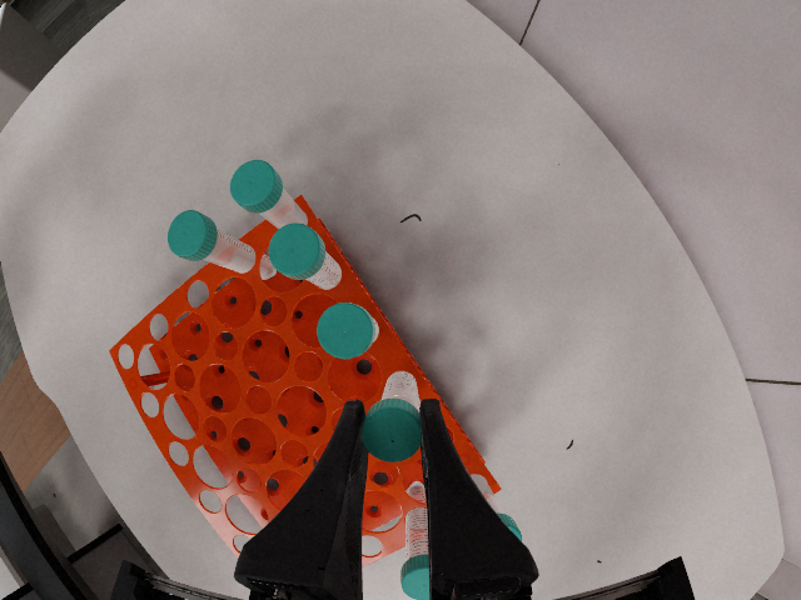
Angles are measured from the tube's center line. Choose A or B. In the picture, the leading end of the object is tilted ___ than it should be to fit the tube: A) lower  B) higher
B
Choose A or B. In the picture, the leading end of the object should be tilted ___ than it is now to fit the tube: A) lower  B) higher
A
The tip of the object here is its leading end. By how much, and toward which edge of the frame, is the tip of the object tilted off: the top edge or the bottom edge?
6° toward the top edge
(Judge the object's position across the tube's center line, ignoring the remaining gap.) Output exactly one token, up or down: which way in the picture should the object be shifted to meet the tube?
up
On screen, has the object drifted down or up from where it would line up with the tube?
Down
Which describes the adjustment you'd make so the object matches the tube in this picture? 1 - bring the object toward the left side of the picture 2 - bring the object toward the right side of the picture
2
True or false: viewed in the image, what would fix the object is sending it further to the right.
True
